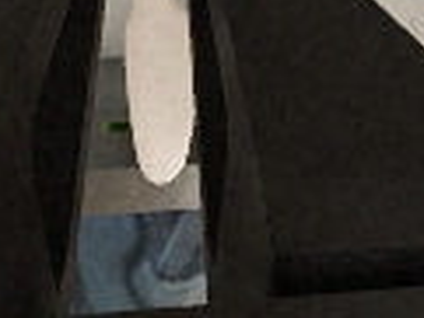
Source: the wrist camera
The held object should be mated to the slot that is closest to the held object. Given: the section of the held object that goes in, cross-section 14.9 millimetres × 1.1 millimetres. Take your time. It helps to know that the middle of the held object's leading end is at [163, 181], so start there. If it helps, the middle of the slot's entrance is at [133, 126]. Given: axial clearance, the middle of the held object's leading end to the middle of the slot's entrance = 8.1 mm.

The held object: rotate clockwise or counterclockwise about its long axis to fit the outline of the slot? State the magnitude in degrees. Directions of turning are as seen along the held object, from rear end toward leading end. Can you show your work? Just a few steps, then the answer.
Across its leading end, its midline runs from [152, 183] to [174, 178]
Matched to the slot, that would run from [152, 182] to [174, 180]
So it's rolled about 6° counterclockwise
Answer: clockwise, 6°
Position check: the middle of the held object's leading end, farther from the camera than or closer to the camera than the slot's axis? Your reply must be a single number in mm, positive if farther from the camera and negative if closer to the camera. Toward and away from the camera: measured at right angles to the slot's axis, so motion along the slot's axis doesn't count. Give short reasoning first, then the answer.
Leading end at [163, 181], slot at [133, 126]
Gap along the axis ≈ 8.1 mm
Pushed straight in, it lands at [161, 195]
Its miss has a component of 68.6 px closer to the camera
Scale that way ≈ 3.97 px/mm
Offset = 68.6 / 3.97 = 17.3 mm
Answer: -17.3
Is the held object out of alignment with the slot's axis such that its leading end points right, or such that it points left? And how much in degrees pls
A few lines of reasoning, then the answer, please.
Leading end at [163, 181]
50 mm back along its center line: [163, 78]
If it were straight, that would be at [173, 77]
The difference has a component of 10.5 px left
At about 3.9 px/mm, that's 10.5 / 3.9 = 2.7 mm
Its rear end leans asin(2.7 / 50) = 3° that way, so its leading end points right
Answer: right, 3°
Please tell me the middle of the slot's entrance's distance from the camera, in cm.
24.2 cm
